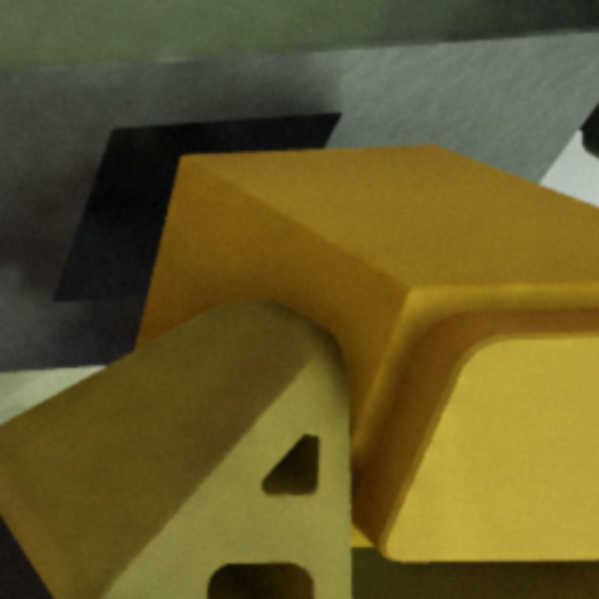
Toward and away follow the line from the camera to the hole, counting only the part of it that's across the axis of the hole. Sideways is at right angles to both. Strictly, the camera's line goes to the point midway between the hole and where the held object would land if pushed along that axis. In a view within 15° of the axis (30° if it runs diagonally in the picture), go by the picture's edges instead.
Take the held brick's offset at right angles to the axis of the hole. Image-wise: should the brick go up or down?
Down

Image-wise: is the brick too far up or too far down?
Too far up

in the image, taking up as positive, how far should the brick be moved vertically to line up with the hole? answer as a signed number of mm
-3.8 mm

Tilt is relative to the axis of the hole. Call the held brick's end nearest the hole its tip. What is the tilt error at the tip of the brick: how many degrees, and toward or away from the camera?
12° away from the camera

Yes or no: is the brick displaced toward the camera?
No

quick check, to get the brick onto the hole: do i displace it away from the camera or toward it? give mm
toward the camera, 2.1 mm

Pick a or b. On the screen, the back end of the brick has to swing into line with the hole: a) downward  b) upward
a

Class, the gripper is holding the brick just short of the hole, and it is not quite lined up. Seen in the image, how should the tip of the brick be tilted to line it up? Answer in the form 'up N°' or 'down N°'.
up 7°

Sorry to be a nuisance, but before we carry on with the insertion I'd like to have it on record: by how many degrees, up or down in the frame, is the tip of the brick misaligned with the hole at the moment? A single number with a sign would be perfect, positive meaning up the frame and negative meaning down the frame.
-7°
